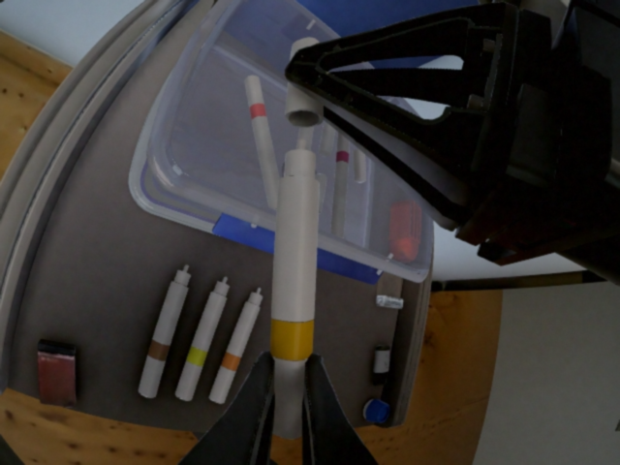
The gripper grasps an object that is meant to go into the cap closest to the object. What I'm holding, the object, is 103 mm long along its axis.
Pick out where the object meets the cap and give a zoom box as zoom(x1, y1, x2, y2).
zoom(240, 90, 410, 260)
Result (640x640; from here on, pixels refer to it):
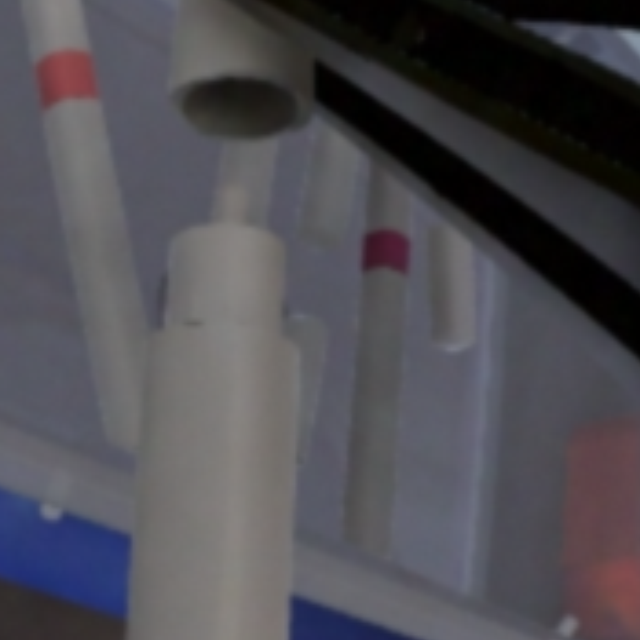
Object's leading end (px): (231, 183)
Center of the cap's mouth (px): (240, 108)
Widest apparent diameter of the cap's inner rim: 117 px
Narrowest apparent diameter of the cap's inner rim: 60 px
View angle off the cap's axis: 58°
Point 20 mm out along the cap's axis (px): (230, 302)
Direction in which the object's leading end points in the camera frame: [0.04, -0.99, 0.12]
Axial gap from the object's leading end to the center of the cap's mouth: 0.80 cm
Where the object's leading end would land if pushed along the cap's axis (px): (235, 109)
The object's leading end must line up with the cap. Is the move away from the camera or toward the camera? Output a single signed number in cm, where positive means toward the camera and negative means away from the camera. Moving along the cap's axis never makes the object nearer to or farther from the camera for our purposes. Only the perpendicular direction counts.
0.03
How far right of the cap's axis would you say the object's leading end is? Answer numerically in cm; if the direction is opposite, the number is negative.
-0.04
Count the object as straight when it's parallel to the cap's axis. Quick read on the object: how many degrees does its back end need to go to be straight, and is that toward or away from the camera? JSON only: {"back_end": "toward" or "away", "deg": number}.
{"back_end": "toward", "deg": 3}
